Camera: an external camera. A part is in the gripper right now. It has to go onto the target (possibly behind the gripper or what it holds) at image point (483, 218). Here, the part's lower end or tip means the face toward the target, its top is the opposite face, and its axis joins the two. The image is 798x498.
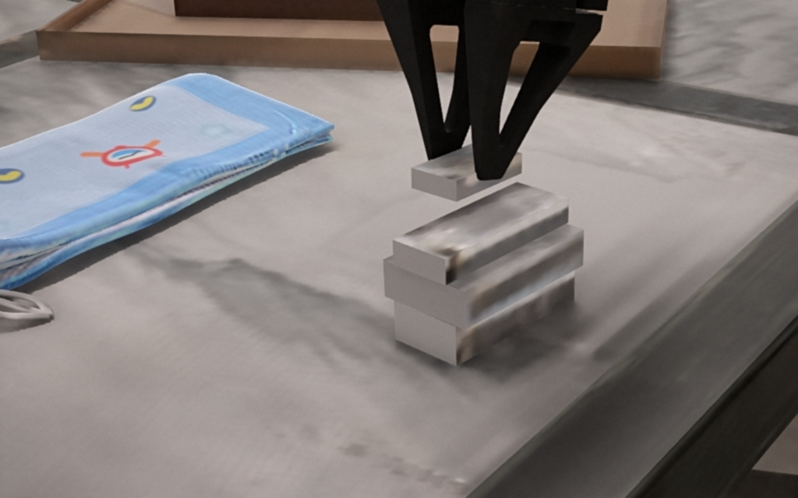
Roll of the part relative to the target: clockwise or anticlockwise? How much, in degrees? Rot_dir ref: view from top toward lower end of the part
anticlockwise, 1 degree
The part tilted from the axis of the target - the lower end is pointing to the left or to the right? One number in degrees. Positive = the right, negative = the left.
-1
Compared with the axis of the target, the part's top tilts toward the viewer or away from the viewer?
away
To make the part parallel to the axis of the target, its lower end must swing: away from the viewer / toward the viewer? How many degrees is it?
away, 2 degrees
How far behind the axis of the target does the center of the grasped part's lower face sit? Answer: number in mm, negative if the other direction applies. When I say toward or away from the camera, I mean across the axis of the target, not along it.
11.4
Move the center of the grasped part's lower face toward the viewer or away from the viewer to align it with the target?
toward
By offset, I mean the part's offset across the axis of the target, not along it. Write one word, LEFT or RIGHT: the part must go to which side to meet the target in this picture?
RIGHT
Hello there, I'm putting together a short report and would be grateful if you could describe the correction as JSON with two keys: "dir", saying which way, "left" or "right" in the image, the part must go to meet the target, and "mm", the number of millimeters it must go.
{"dir": "right", "mm": 6.5}
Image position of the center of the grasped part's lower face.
(467, 180)
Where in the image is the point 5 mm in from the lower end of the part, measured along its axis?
(467, 169)
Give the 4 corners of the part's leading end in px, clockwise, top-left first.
(411, 188), (477, 160), (521, 173), (456, 201)
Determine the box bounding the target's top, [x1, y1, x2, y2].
[391, 181, 569, 259]
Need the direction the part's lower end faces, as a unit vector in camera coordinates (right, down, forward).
[0.03, 0.92, 0.40]
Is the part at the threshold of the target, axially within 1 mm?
no
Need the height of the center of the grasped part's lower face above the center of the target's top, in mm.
12.5 mm
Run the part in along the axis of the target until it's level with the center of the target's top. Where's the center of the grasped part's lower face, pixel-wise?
(467, 207)
